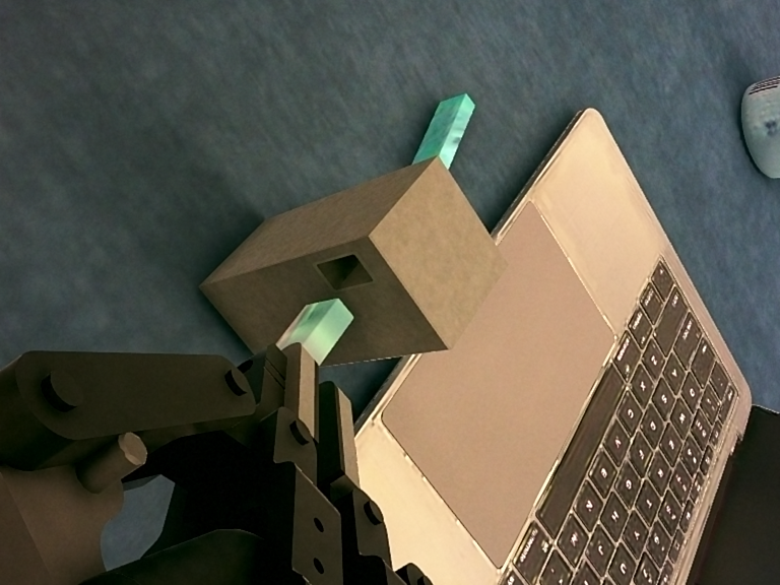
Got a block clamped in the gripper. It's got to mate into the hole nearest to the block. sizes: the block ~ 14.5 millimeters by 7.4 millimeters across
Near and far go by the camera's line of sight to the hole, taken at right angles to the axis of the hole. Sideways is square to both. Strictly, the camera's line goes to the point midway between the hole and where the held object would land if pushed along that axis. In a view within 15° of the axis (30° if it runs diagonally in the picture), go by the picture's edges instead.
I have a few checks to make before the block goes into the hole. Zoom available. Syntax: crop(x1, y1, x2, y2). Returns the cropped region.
crop(260, 220, 410, 370)
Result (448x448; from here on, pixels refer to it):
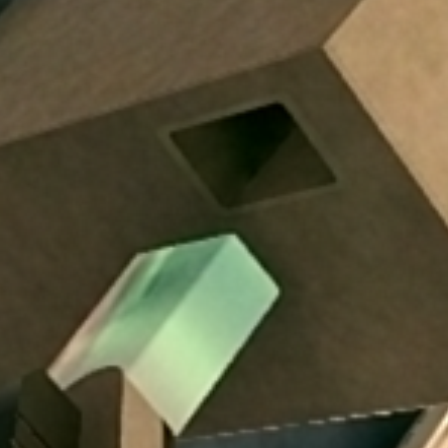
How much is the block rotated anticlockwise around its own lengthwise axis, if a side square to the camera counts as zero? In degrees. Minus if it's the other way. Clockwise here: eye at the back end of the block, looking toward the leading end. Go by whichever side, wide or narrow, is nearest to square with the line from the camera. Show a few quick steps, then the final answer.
Across its leading end, its midline runs from (184, 241) to (233, 300)
Square to the camera, that would run from (176, 246) to (241, 295)
So it's rolled about 25° clockwise
=> -25
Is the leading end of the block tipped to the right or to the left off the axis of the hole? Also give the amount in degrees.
2° left
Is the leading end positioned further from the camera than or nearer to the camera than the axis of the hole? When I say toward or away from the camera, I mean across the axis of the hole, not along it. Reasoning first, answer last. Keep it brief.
Leading end at (209, 271), hole at (251, 157)
Gap along the axis ≈ 5.6 mm
Pushed straight in, it lands at (241, 231)
Its miss has a component of 62.9 px further from the camera
Scale that way ≈ 6.3 px/mm
Offset = 62.9 / 6.3 = 10.0 mm
=> Further
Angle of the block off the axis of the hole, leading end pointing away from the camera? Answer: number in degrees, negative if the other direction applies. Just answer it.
-2
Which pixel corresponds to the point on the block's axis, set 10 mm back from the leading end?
(150, 348)
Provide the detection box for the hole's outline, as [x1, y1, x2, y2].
[166, 100, 339, 210]
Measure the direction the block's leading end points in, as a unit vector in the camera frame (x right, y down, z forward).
[0.48, -0.67, 0.56]
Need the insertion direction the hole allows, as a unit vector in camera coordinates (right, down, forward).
[0.50, -0.63, 0.59]
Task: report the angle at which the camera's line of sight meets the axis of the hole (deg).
55
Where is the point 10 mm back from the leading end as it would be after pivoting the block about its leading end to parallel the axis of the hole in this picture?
(148, 344)
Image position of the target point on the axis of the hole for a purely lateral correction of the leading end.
(217, 197)
